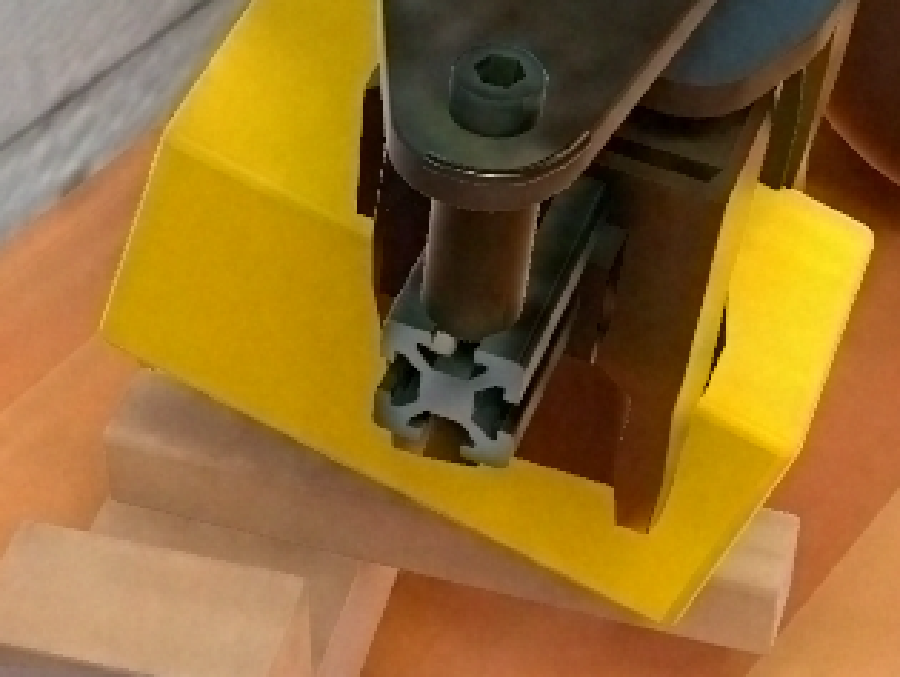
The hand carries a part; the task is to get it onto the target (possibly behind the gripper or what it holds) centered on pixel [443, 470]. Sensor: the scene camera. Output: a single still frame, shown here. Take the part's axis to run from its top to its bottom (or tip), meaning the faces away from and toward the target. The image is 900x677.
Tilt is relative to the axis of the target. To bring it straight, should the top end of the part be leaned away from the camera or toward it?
Lean it 8 degrees away from the camera.
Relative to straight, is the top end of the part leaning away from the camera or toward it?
It leans 8 degrees toward the camera.
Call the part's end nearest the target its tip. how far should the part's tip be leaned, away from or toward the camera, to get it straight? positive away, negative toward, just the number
-8°
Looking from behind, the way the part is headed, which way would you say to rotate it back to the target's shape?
Counterclockwise.
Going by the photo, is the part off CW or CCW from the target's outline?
It's off 2° CW.
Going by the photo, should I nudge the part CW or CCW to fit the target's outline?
Nudge it 2° CCW.
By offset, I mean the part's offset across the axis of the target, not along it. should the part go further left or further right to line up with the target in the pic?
further right
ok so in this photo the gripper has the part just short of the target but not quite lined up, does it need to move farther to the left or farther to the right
farther to the right
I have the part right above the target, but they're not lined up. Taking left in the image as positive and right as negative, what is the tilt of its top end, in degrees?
-18°
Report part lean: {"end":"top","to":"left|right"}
{"end":"top","to":"right"}
